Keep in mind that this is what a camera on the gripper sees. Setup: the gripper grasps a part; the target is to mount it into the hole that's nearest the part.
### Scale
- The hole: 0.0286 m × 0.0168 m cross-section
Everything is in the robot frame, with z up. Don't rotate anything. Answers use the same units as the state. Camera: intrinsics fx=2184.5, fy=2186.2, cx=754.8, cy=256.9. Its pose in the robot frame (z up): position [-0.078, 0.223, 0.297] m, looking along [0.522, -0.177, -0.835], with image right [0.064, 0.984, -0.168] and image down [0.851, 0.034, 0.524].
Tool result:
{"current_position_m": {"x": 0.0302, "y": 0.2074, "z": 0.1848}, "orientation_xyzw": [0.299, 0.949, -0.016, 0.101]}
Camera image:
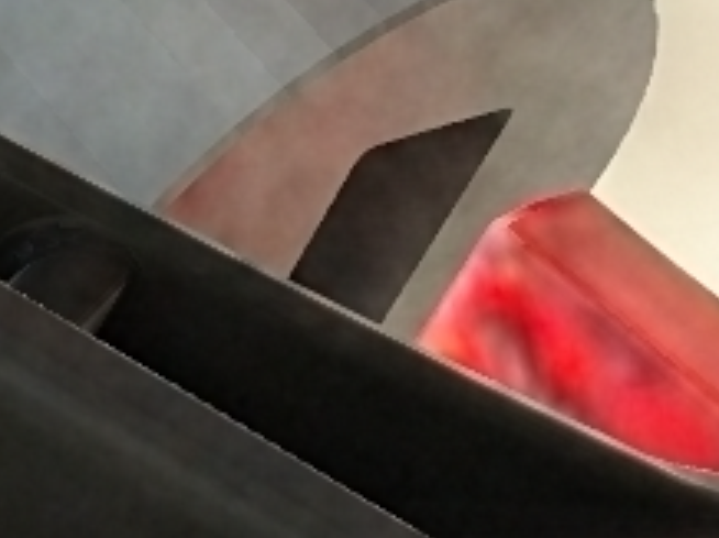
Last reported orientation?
[0.299, 0.949, -0.016, 0.101]
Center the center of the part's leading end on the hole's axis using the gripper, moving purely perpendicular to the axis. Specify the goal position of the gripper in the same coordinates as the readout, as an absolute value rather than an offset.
{"x": 0.0322, "y": 0.2069, "z": 0.1833}
